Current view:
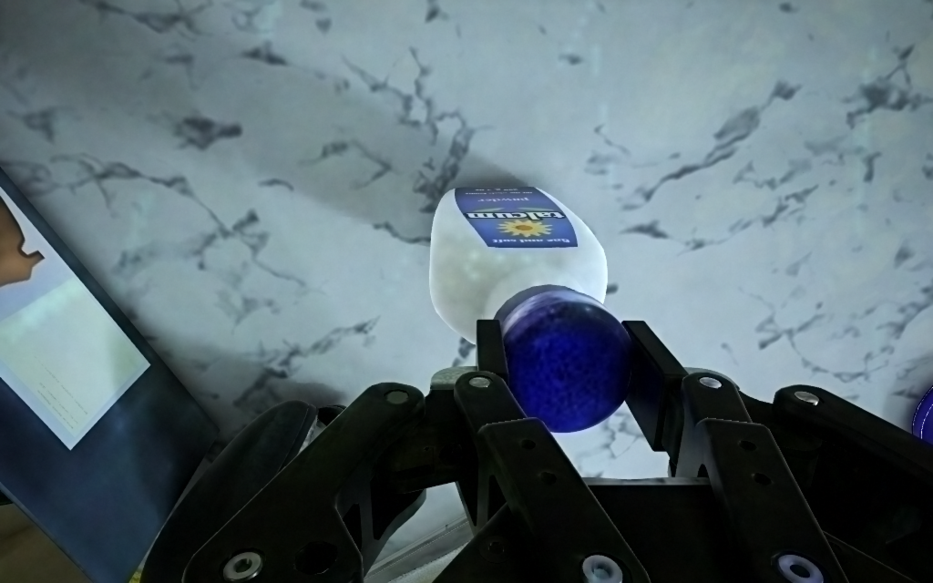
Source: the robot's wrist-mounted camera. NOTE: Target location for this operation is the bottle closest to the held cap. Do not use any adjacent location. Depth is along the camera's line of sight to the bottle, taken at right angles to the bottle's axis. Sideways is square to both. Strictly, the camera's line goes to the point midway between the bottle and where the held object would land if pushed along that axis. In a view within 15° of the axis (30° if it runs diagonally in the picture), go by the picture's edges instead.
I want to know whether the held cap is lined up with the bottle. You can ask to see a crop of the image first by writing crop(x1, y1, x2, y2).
crop(410, 200, 660, 450)
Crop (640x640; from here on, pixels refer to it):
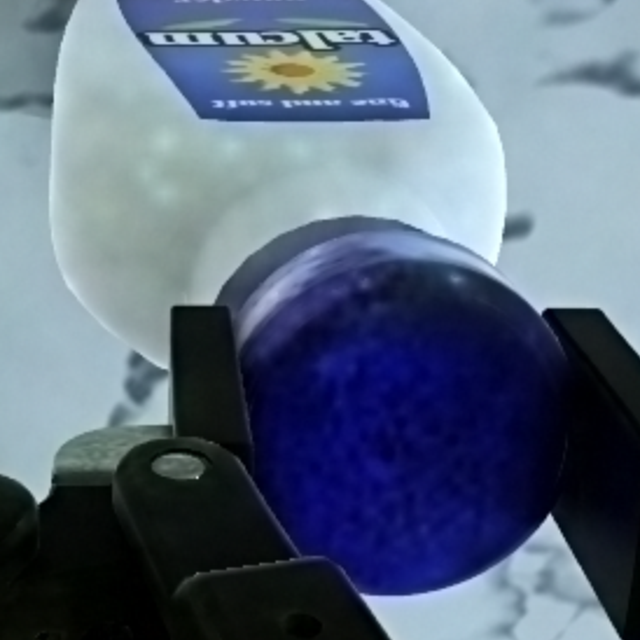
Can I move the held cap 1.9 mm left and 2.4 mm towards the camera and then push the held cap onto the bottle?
No. Swing the held cap's back end 8° away from the camera, pivoting on its leading end. Then make that move, and slide it straight on.
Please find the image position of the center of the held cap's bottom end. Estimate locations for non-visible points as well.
(379, 389)
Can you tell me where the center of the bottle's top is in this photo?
(344, 351)
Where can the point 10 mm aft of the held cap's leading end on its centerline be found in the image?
(395, 421)
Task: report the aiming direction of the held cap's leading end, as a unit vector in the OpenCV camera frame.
[-0.02, -0.26, 0.97]
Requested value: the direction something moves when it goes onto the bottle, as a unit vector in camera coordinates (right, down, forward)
[-0.07, -0.37, 0.92]
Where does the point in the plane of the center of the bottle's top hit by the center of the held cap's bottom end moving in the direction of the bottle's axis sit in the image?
(365, 360)
